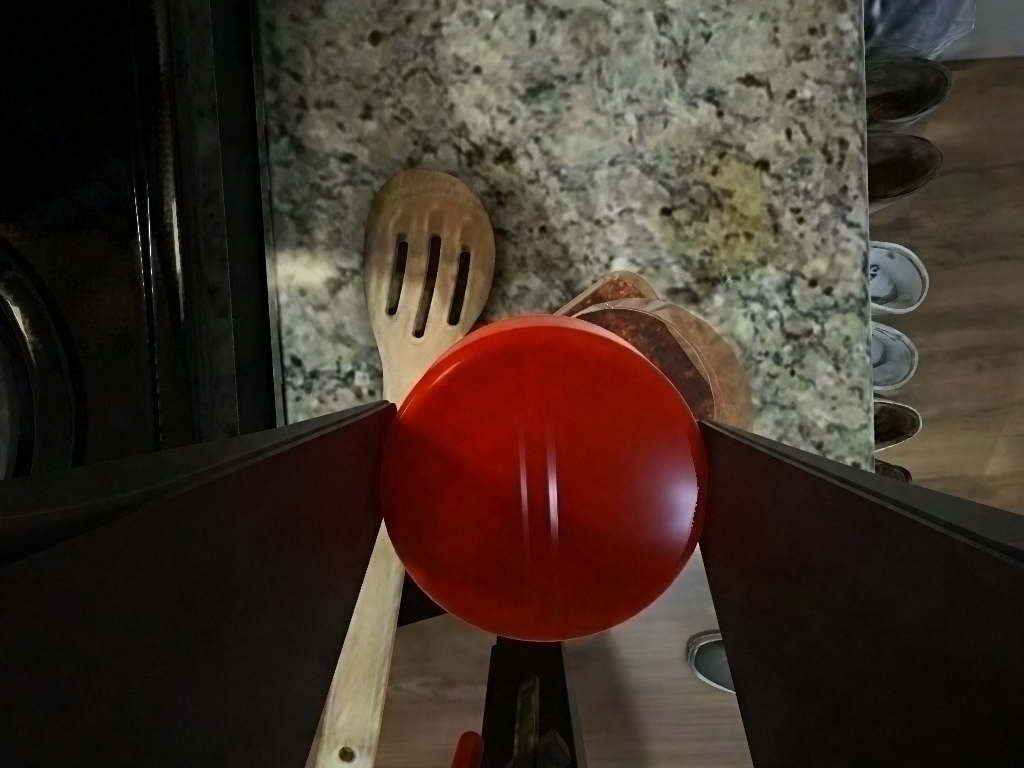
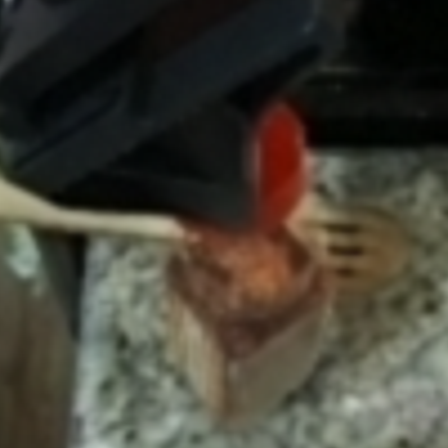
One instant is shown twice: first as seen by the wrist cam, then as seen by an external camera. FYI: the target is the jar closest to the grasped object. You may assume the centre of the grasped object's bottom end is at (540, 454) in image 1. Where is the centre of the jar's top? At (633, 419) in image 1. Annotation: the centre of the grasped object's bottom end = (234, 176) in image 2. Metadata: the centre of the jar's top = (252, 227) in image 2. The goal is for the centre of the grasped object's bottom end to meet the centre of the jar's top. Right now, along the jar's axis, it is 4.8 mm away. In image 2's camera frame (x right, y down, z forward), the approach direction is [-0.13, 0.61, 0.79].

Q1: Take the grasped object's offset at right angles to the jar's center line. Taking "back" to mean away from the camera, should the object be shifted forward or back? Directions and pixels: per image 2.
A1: forward
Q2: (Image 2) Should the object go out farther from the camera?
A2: No
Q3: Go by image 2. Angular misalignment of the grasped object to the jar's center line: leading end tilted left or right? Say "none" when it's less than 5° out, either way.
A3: right
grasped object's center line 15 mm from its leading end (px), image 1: (542, 480)
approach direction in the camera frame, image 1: [0.03, -0.04, 1.00]
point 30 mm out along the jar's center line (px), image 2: (255, 182)
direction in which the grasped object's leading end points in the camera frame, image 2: [0.02, 0.60, 0.80]
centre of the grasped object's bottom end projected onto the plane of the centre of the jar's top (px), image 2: (234, 183)
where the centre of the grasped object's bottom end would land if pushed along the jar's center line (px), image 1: (539, 451)
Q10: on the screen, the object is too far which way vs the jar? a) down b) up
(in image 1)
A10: a
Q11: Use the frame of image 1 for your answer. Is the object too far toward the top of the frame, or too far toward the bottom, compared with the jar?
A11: Too far toward the bottom
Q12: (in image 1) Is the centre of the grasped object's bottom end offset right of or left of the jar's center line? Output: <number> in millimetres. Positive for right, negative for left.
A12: -20
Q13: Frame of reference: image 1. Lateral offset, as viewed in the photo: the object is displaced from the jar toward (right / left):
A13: Left
